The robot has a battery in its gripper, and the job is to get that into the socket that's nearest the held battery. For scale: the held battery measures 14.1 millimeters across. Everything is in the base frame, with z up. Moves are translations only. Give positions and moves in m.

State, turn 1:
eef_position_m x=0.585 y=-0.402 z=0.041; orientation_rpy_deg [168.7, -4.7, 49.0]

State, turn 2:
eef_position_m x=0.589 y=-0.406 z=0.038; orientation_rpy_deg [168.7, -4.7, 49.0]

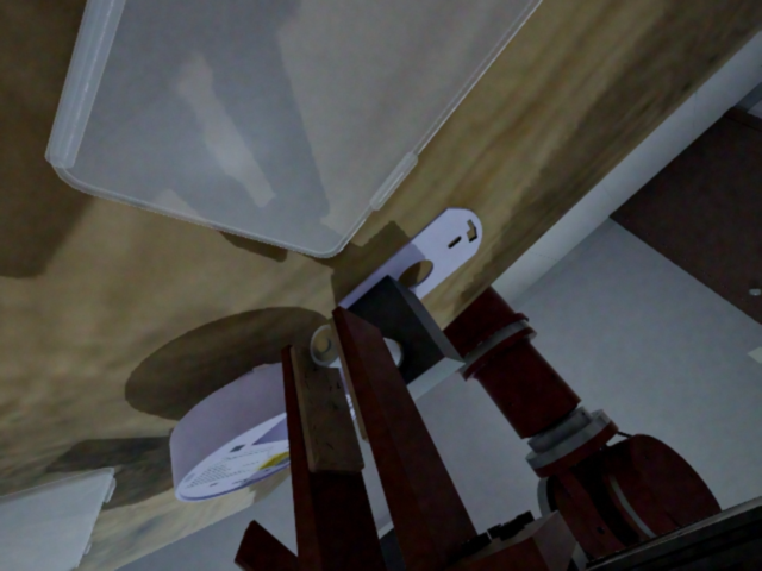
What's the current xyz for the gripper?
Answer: x=0.589 y=-0.406 z=0.038

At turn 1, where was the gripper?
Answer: x=0.585 y=-0.402 z=0.041

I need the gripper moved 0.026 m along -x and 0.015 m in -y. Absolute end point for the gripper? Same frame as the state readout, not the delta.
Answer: x=0.563 y=-0.421 z=0.038
